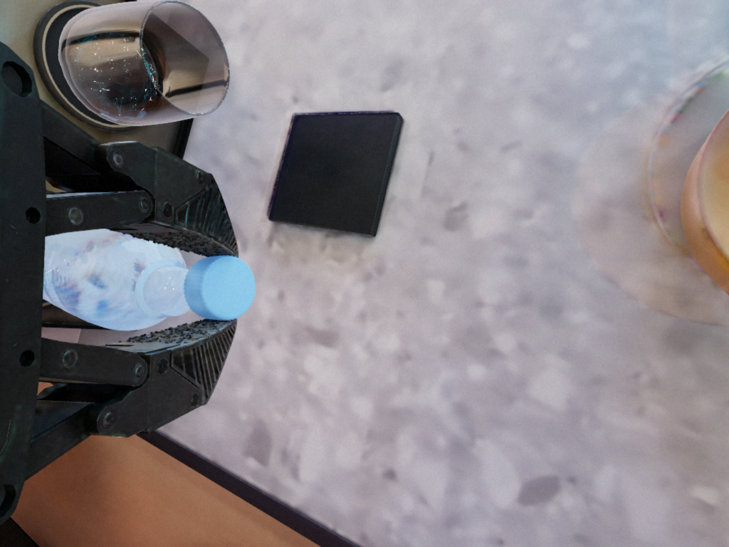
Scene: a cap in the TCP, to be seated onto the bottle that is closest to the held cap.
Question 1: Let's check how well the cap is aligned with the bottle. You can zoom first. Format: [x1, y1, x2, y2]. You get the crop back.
[120, 230, 250, 360]
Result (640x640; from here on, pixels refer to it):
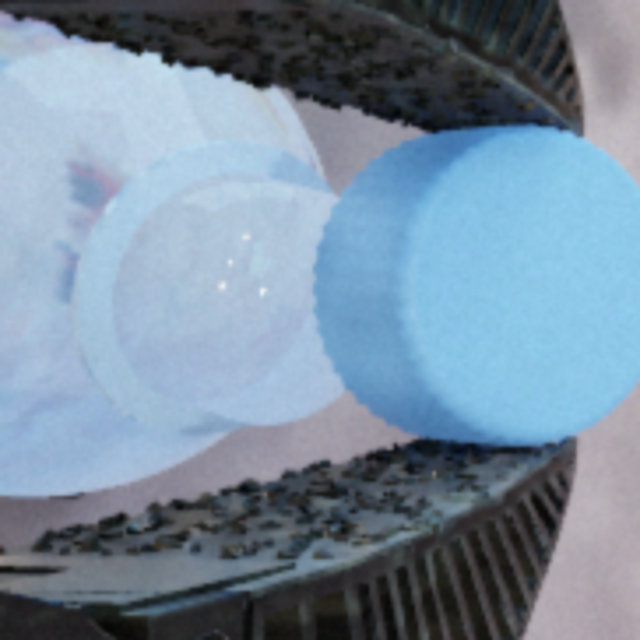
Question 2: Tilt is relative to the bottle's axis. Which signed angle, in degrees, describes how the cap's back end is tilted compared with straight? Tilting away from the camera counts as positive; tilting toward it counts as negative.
-8.9°
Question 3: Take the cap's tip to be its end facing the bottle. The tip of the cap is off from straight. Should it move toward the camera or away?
toward
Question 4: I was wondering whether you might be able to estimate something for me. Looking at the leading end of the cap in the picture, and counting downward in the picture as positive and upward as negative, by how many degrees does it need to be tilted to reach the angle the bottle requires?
-8.7°
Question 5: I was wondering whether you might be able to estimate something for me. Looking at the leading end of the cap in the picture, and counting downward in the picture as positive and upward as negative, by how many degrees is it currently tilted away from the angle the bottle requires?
+8.7°
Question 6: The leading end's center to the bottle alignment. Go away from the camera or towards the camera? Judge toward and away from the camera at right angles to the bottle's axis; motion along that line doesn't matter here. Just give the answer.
Away
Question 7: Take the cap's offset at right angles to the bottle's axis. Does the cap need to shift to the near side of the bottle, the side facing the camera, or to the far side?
far
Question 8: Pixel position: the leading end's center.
(458, 285)
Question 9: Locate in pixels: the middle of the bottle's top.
(287, 307)
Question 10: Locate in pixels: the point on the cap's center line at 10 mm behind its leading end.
(521, 285)
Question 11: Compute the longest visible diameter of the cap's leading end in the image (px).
310
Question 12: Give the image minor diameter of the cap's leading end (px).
273
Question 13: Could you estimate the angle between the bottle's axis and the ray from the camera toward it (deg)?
37.9
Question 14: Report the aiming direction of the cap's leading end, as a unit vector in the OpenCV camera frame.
[-0.82, 0.02, 0.57]
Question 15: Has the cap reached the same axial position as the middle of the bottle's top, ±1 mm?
No
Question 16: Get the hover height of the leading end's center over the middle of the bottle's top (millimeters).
26
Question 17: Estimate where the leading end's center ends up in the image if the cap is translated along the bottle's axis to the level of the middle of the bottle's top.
(291, 240)
